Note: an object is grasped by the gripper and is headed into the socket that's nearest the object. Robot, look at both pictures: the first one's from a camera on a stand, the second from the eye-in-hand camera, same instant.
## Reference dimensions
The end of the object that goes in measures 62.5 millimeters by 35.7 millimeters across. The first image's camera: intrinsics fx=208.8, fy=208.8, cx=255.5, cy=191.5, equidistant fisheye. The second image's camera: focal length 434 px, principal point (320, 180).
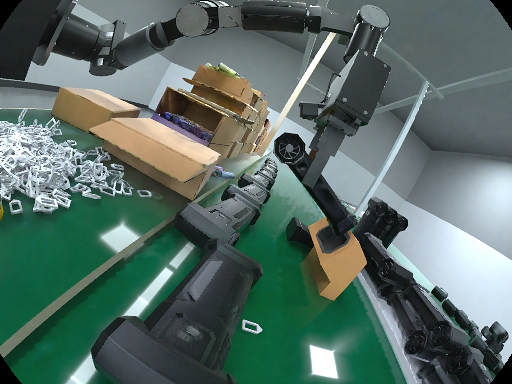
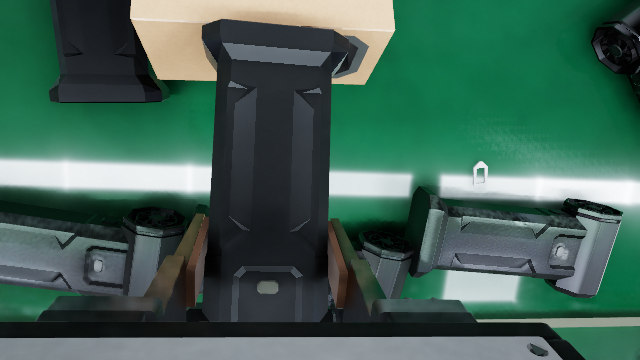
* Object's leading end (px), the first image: (342, 223)
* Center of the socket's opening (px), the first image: (331, 236)
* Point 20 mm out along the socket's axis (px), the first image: (326, 225)
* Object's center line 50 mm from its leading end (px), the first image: (324, 197)
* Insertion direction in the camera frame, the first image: [0.52, 0.84, 0.17]
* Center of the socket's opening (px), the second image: (291, 57)
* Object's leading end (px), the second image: (276, 41)
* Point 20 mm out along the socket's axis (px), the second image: (292, 93)
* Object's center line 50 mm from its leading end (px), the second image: (271, 150)
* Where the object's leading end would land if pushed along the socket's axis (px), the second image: (275, 30)
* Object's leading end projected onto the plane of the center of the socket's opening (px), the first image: (343, 226)

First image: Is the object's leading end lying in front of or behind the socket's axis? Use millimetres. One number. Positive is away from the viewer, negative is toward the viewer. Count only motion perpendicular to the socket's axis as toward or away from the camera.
+11

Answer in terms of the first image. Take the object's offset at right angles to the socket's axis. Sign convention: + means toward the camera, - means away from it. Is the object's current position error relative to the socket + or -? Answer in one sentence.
The error is -.

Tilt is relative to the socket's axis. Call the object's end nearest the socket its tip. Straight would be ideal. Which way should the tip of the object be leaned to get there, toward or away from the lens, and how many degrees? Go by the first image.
Away from the lens, 3°

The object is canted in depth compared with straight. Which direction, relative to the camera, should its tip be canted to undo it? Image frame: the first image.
Away from the camera

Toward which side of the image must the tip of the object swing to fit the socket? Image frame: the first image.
Left

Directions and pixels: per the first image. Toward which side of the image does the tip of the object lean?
Right

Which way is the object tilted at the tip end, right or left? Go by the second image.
Right
